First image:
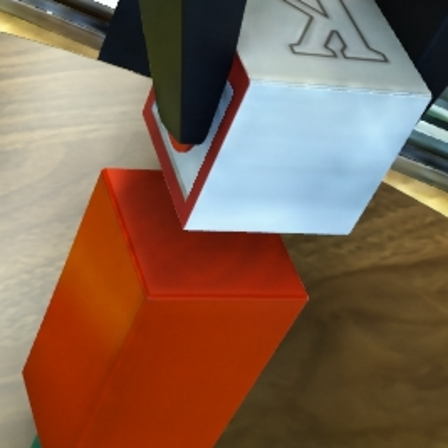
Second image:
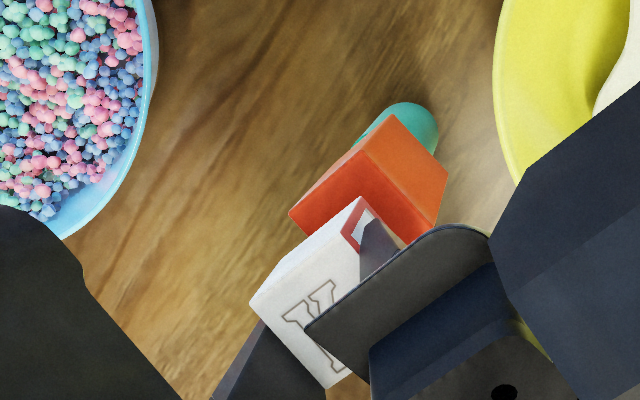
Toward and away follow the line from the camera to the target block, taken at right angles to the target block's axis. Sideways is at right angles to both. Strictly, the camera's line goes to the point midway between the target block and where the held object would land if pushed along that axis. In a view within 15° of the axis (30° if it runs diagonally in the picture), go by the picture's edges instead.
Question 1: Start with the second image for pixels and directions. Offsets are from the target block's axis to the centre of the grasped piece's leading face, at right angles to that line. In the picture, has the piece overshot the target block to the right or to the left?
It has overshot to the right.

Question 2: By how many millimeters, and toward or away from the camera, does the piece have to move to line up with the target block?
9.7 mm toward the camera.

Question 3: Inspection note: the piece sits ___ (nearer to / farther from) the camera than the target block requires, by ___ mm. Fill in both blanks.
Farther from, 9.7 mm
